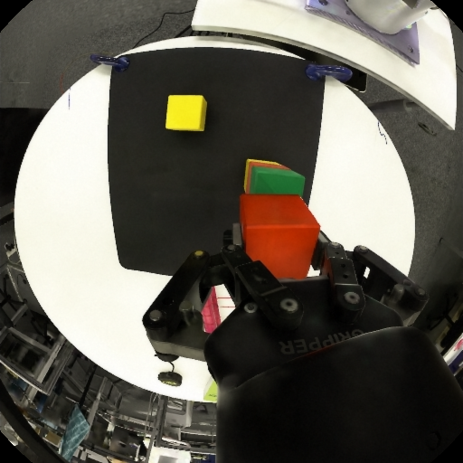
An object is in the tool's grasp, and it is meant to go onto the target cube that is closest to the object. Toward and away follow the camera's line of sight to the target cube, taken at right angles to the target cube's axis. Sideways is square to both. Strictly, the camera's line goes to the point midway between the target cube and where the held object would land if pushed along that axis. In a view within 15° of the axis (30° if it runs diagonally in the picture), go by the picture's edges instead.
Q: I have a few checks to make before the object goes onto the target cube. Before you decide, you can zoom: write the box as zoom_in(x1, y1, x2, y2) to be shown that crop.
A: zoom_in(170, 120, 330, 280)
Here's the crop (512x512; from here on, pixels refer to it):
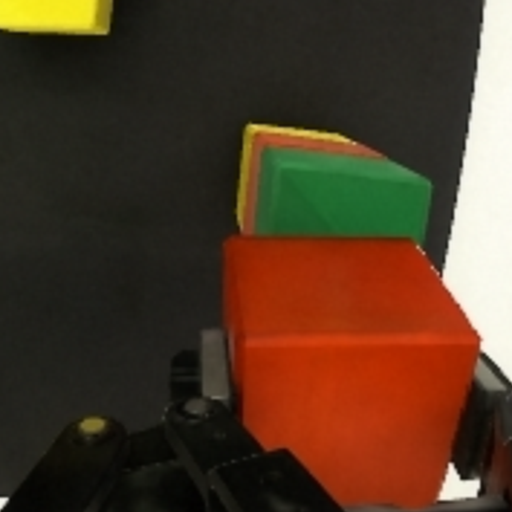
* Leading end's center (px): (315, 319)
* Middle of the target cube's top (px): (347, 250)
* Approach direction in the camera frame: [0.00, -0.41, 0.91]
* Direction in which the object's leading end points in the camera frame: [0.00, -0.55, 0.84]

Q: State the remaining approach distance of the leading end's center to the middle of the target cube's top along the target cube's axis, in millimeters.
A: Can't tell exactly at this size: roughly 24 to 45 mm. A closer look would settle it.
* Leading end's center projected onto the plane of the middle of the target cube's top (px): (300, 286)

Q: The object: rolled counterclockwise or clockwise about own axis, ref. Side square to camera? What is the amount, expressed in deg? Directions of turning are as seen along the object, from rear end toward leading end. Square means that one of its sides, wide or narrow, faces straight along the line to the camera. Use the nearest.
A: 19° clockwise

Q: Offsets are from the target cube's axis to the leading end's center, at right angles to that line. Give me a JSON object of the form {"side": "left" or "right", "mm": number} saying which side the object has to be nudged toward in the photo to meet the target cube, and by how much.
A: {"side": "right", "mm": 18.3}

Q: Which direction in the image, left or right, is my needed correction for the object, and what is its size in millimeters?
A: Right, 18.3 mm

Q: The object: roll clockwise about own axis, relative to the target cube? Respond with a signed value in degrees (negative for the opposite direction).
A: -5

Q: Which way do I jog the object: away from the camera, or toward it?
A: toward

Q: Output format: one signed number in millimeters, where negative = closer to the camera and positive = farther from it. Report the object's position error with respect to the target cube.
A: 1.8

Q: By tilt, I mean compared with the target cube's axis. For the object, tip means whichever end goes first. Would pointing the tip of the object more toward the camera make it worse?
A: Yes

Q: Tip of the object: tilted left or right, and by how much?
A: Right by 5°

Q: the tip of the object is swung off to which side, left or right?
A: right
